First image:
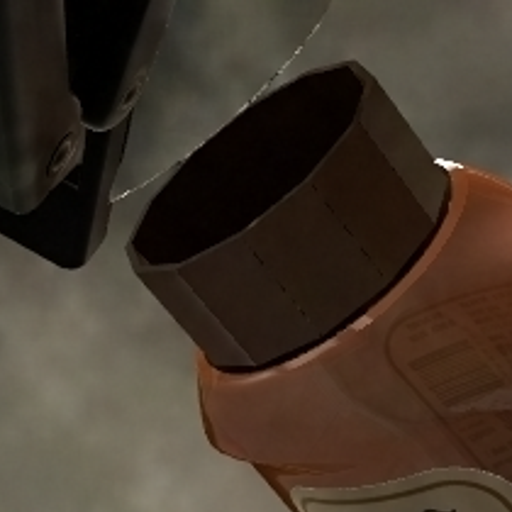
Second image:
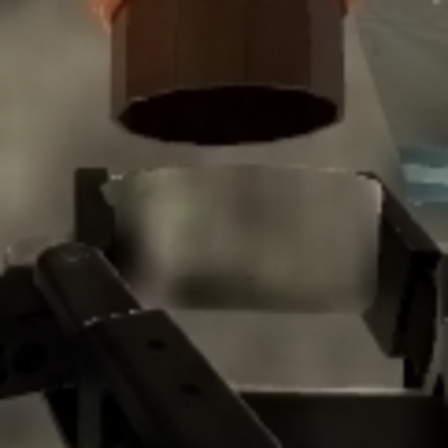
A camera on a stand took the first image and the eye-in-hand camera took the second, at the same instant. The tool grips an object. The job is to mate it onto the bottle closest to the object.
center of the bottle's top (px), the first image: (245, 163)
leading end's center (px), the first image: (191, 89)
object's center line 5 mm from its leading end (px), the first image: (170, 62)
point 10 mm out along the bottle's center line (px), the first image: (205, 113)
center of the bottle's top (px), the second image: (224, 119)
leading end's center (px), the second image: (235, 189)
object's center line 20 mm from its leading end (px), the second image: (234, 290)
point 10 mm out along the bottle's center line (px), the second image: (224, 167)
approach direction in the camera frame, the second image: [0.03, -0.99, 0.15]
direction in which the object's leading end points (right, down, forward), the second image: [0.04, -0.99, 0.14]
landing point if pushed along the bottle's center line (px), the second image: (234, 116)
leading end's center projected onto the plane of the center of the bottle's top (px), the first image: (252, 165)
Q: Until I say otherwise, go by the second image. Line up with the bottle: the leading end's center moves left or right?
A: left
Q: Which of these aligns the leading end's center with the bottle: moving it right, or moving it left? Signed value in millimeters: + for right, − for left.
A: -2
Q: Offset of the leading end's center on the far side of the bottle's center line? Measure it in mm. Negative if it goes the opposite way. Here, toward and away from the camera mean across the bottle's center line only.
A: -2
